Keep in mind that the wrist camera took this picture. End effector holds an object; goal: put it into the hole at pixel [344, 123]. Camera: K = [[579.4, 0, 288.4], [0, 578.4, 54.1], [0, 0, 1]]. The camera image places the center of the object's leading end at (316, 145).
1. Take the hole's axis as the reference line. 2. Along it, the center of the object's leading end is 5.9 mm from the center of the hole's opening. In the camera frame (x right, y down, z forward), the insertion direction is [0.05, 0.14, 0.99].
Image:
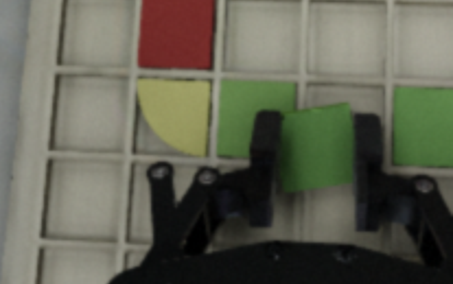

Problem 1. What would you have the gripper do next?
Swing the object's rear end 18 degrees toward the top of the picture, pivoting on its leading end. Roll it 12 degrees clockwise, as seen from its rear end. Move the object 9.4 mm to the right and 7.3 mm toward the top of the picture. Then push it straight in.
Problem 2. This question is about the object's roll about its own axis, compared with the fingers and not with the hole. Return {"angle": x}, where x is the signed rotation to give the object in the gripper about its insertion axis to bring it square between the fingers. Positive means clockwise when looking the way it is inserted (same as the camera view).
{"angle": 11}
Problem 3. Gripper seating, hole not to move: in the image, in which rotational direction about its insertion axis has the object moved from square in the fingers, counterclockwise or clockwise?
Counterclockwise
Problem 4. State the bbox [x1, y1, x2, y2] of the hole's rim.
[303, 82, 385, 165]
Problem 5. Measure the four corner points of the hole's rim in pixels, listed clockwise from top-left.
(306, 82), (385, 85), (384, 165), (303, 162)
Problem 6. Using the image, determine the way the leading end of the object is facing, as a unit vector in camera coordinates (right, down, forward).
[0.07, -0.17, 0.98]
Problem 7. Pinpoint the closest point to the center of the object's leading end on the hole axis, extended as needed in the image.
(345, 123)
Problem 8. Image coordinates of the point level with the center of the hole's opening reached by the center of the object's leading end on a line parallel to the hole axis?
(316, 145)
